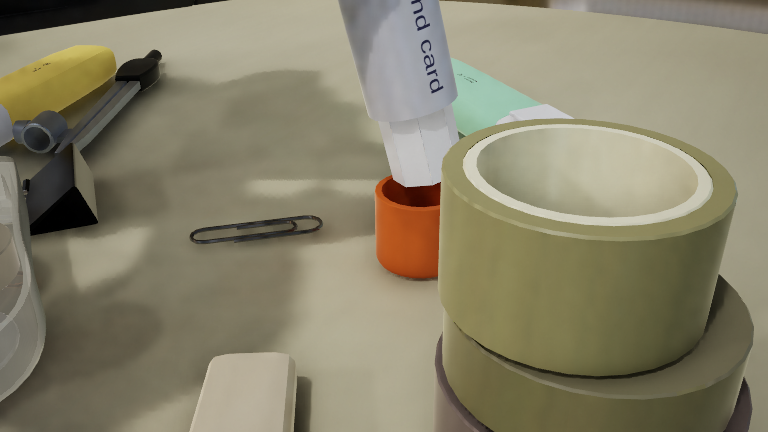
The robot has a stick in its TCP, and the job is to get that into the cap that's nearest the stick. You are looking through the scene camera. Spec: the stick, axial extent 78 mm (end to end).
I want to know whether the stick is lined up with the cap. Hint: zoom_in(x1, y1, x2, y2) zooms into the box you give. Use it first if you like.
zoom_in(260, 0, 590, 330)
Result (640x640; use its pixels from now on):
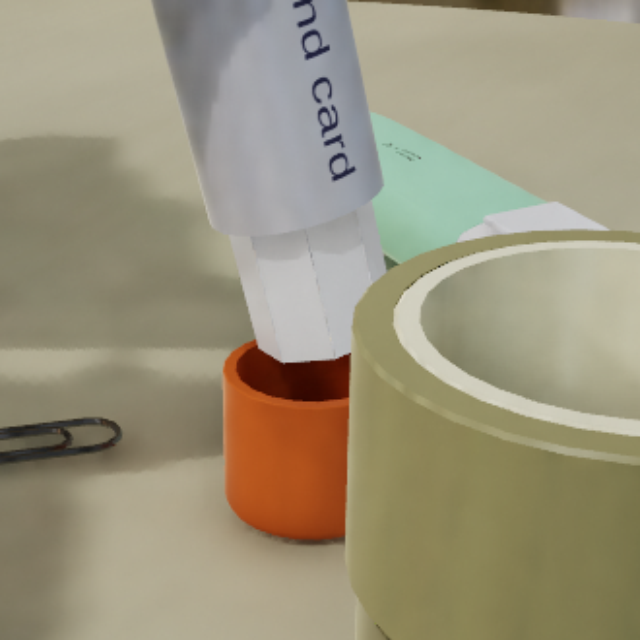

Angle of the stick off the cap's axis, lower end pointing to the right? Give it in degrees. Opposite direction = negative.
13

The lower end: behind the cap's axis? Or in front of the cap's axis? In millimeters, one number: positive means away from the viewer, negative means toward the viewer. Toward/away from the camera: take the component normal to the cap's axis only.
-0.3

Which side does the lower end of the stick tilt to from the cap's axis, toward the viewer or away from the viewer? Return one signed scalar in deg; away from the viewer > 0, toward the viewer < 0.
-1
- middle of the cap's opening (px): (310, 367)
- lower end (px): (326, 331)
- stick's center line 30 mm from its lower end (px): (269, 88)
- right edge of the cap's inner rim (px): (386, 368)
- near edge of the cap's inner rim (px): (309, 401)
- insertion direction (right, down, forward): [0.01, 0.88, 0.47]
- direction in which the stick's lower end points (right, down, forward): [0.24, 0.87, 0.44]
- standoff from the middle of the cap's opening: 5.0 mm
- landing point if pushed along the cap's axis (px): (326, 368)
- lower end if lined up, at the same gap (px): (310, 329)
